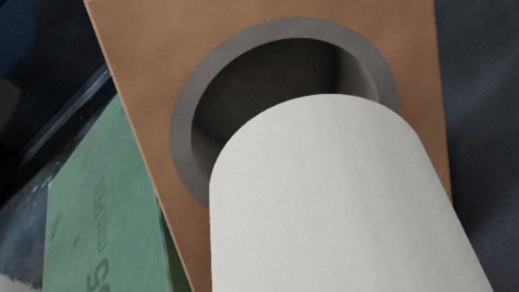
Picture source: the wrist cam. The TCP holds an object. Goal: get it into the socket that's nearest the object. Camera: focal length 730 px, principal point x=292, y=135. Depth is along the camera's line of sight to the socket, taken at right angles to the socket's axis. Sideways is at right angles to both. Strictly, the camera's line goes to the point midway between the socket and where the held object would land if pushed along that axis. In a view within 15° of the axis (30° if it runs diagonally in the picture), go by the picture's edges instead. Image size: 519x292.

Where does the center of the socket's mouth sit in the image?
x=288, y=129
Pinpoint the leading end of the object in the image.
x=319, y=187
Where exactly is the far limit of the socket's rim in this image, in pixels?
x=324, y=196
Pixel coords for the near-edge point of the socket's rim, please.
x=246, y=51
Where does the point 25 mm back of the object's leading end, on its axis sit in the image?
x=341, y=276
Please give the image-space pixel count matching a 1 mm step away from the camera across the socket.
3.7
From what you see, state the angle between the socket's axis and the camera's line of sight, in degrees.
33 deg
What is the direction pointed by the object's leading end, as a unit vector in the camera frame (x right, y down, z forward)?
[-0.12, -0.54, 0.84]
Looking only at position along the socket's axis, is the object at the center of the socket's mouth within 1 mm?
No
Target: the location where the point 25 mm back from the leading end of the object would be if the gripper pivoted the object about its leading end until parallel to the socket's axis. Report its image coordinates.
x=363, y=268
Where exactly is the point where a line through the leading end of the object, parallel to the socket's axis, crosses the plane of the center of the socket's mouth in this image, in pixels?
x=286, y=126
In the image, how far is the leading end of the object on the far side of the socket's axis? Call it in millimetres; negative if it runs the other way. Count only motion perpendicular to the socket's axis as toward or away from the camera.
-1
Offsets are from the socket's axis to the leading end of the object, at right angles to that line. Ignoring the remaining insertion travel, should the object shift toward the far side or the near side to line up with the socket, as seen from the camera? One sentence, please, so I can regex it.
It should shift toward the far side.
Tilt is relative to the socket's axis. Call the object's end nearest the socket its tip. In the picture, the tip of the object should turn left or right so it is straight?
left
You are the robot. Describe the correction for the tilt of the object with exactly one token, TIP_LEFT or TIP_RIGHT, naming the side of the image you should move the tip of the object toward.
TIP_LEFT
